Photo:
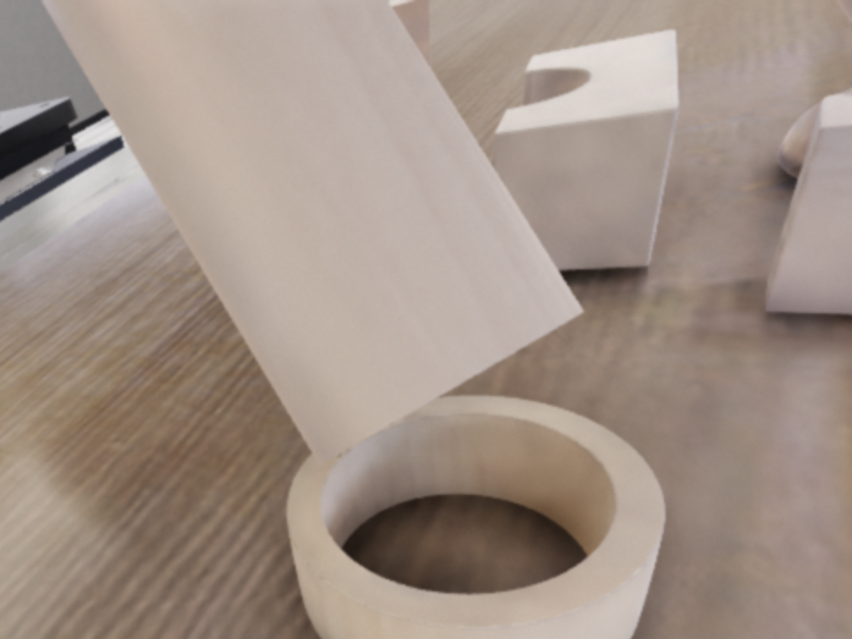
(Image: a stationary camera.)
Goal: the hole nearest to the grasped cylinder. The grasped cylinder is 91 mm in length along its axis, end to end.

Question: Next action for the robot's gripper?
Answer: Tilt the grasped cylinder's top 28.9 degrees to the right and 32.7 degrees nearer to the camera, pivoting on its leading end. Move the grasped cylinder 2 mm to the right and 1 mm nearer to the camera. Then guide it straight in.
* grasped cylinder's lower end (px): (441, 395)
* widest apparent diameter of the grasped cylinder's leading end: 305 px
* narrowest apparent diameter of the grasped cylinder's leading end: 4 px
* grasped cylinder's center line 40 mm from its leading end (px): (257, 95)
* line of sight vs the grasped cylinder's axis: 89.8 degrees
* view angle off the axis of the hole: 49.2 degrees
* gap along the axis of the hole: 13 mm
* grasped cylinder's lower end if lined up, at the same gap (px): (457, 397)
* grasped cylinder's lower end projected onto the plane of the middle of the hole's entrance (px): (441, 486)
